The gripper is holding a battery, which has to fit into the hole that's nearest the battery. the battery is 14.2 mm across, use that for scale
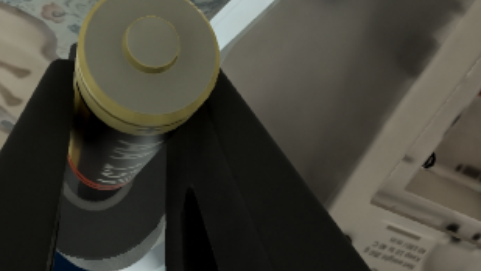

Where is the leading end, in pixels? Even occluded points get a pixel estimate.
(105, 146)
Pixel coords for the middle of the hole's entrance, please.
(96, 165)
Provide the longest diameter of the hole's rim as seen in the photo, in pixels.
71 px
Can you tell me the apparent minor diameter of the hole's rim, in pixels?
65 px
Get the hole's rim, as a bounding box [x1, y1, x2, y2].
[63, 131, 128, 201]
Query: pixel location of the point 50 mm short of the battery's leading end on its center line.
(153, 41)
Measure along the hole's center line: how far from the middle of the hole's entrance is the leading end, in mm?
Unclear from nearly end-on: about 21 to 35 mm. A look from the side would help.
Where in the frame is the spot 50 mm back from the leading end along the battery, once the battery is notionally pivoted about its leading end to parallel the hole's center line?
(75, 5)
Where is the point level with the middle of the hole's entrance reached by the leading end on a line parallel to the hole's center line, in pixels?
(113, 182)
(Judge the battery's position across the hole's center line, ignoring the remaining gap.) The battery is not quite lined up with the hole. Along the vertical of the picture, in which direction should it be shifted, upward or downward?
Upward
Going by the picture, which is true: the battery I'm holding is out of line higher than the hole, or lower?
lower
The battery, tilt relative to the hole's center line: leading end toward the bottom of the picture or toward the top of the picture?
up
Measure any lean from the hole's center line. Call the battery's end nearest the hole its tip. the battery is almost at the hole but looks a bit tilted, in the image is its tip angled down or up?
its tip is angled up.
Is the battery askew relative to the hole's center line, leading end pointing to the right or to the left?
left
